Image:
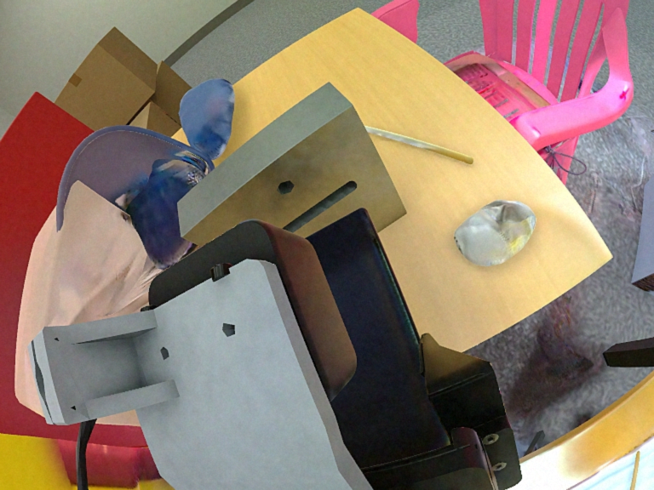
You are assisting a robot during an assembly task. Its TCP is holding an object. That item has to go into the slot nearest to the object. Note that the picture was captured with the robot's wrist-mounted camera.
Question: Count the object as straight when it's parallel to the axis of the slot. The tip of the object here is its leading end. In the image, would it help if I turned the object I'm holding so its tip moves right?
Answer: No

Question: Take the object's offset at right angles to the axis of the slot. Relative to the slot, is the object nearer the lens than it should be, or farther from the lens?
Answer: Farther

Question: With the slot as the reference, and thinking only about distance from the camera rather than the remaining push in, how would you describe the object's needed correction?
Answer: Closer to the camera

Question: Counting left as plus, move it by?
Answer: -2.0 mm

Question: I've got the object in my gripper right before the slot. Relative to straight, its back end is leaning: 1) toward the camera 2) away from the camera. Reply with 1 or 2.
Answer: 1

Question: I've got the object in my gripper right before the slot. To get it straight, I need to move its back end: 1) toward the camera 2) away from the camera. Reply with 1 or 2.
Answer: 2

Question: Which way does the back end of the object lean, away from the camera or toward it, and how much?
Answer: Toward the camera, 9 degrees.
